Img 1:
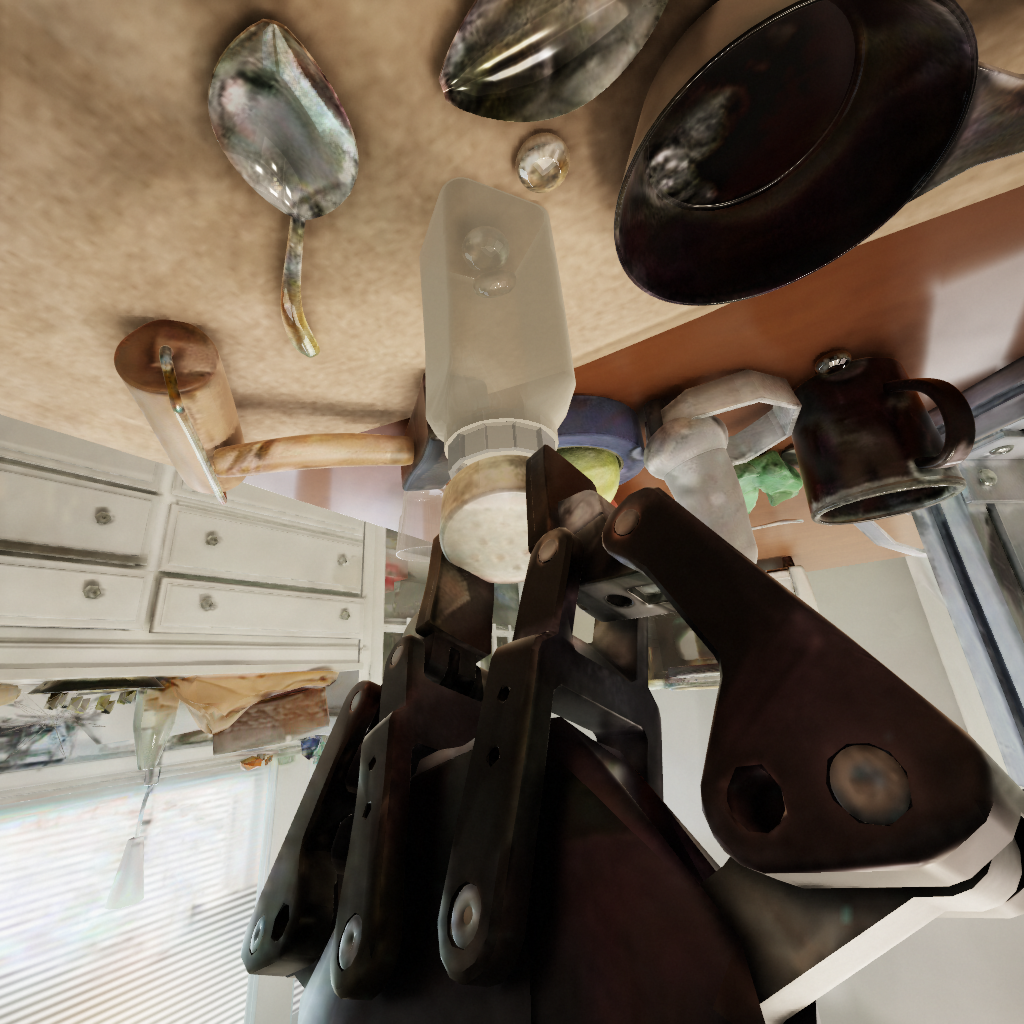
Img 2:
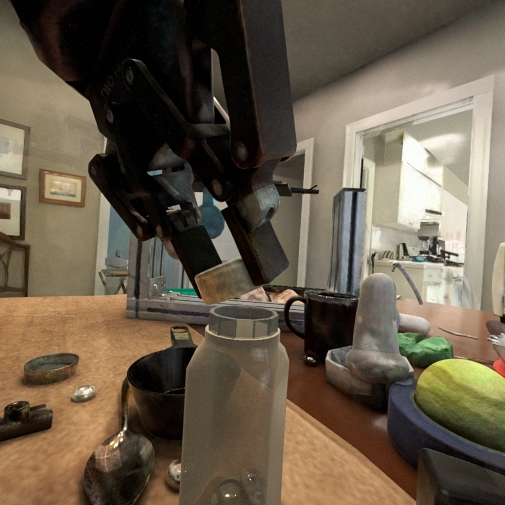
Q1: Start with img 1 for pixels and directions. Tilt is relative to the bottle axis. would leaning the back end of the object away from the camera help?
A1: yes

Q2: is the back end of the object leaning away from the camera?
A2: no

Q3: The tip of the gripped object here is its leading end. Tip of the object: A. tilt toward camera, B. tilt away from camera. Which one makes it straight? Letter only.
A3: A

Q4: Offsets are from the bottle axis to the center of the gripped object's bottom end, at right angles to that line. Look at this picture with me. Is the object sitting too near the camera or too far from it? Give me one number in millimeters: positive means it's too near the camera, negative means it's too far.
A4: +1.5 mm

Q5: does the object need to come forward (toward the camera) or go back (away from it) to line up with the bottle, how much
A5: back, 1.5 mm
